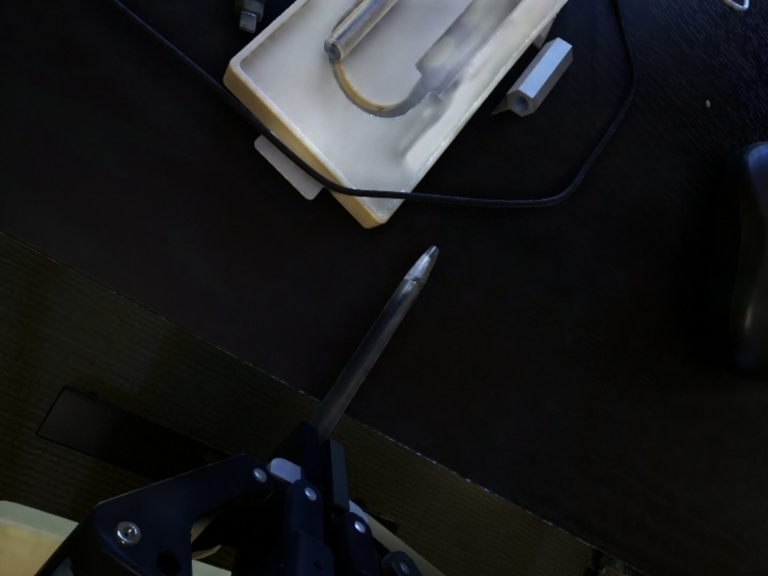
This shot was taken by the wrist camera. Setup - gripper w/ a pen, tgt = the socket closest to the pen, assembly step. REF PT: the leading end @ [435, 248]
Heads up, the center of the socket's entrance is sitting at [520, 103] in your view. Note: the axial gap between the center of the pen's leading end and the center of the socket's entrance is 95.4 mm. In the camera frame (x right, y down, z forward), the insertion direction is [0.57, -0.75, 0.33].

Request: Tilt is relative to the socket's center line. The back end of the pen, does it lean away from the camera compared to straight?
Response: No
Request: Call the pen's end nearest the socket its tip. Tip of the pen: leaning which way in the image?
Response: Left
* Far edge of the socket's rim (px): [516, 109]
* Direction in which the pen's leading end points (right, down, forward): [0.52, -0.78, 0.35]
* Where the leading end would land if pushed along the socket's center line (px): [534, 114]
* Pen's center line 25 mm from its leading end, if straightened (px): [404, 289]
